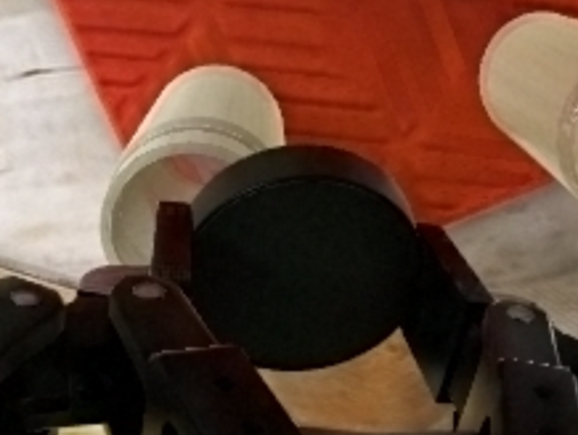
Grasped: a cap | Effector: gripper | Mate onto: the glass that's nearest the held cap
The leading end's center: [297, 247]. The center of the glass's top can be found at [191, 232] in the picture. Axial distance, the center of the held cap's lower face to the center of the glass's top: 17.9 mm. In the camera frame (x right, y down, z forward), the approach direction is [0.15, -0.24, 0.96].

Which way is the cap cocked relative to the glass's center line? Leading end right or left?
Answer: Left
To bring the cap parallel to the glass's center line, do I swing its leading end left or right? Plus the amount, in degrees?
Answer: 4 degrees right
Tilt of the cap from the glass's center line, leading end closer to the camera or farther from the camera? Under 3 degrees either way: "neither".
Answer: Closer
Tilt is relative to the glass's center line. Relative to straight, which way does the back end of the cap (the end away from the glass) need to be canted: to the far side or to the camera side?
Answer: Camera side
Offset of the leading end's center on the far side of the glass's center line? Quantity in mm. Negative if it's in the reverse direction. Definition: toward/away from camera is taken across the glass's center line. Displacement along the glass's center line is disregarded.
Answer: -5.6
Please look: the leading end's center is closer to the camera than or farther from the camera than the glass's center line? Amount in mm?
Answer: 5.6 mm closer
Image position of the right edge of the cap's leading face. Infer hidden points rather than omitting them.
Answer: [412, 250]
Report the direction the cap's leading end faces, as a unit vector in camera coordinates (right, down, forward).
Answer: [0.09, -0.46, 0.88]
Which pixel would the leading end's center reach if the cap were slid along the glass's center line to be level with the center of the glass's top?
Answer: [294, 218]
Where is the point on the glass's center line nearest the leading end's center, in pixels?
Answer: [184, 262]
